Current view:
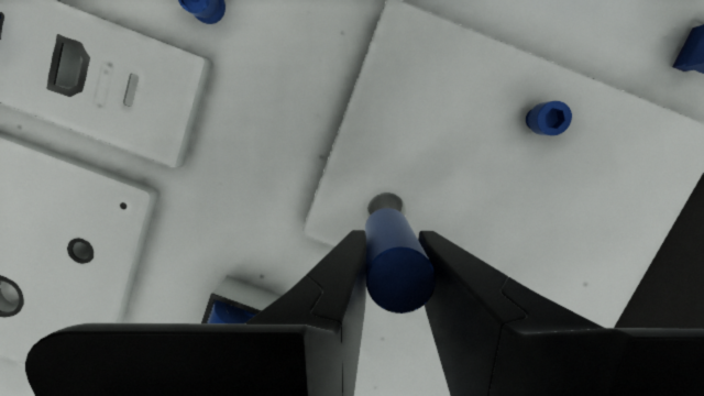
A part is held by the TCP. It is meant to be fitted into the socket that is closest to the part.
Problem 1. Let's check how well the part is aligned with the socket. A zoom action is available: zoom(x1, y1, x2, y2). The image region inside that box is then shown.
zoom(290, 140, 450, 300)
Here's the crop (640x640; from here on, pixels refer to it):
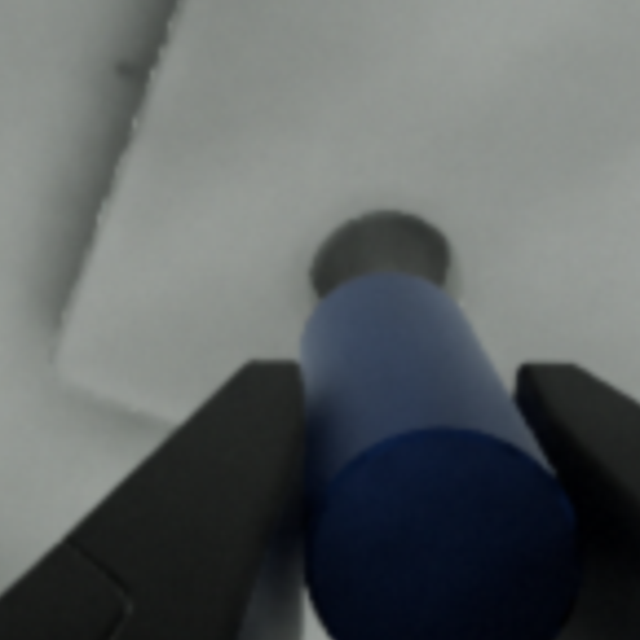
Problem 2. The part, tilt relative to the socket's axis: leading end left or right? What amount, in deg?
0.2 degrees right
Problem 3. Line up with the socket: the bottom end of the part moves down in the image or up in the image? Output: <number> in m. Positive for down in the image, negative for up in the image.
0.000
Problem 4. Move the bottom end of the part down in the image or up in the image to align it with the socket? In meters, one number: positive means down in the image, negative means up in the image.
0.000
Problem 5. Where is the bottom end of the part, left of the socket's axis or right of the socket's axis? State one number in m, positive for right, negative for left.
-0.002
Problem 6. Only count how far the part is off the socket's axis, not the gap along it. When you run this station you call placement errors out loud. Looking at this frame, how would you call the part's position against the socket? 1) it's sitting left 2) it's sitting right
1
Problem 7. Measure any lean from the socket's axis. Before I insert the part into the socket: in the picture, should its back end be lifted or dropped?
Dropped
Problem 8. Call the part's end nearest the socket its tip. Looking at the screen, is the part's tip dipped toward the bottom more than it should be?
Yes
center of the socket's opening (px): (385, 286)
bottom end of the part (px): (387, 357)
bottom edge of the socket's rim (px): (384, 359)
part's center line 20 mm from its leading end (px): (403, 417)
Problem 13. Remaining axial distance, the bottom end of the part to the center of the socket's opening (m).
Hard to tell when looking along the axis: probably 0.017 to 0.034 m. A look from the side would help.
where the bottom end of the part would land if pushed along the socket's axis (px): (370, 287)
